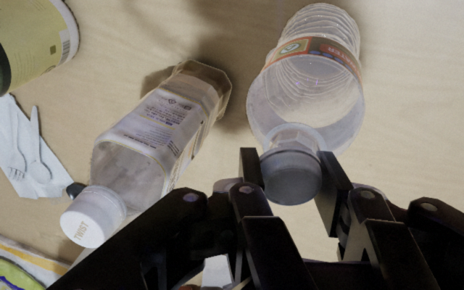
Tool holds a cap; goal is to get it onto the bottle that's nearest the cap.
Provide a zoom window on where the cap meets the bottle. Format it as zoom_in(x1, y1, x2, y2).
zoom_in(220, 100, 350, 230)
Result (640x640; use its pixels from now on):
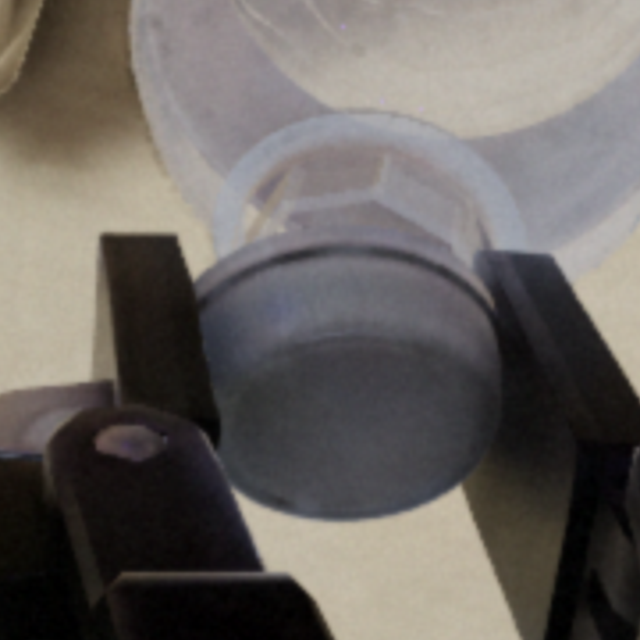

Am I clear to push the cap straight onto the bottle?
Not yet. Tilt the cap's tail end 15.5° left and 5.1° to the near side, pivoting on its leading end. Shift the cap 1.5 mm right and 1.8 mm to the far side. Then guide it straight on.
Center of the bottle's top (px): (358, 295)
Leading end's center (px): (329, 339)
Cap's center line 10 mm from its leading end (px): (342, 419)
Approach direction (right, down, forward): [0.27, -0.52, 0.81]
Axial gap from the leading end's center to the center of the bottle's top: 10.5 mm
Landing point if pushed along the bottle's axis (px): (345, 276)
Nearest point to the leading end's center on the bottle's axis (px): (342, 359)
